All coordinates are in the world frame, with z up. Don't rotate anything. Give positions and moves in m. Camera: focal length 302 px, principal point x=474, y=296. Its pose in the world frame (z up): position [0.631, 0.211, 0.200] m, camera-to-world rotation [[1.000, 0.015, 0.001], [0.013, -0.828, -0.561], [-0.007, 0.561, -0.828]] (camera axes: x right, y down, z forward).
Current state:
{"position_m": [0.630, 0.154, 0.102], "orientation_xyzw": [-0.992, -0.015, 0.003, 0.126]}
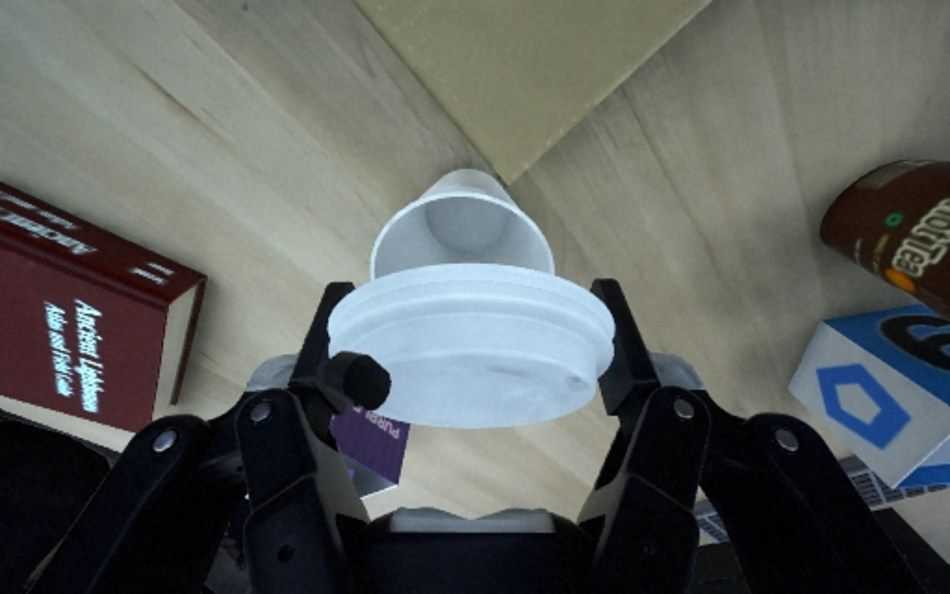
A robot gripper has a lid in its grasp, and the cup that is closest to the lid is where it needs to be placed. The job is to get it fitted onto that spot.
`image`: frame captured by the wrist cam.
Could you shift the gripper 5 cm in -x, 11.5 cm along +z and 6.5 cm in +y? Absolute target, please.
[0.580, 0.219, 0.217]
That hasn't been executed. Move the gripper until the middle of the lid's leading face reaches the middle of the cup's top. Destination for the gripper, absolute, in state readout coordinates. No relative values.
[0.625, 0.154, 0.062]
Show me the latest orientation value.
[-0.992, -0.015, 0.003, 0.126]
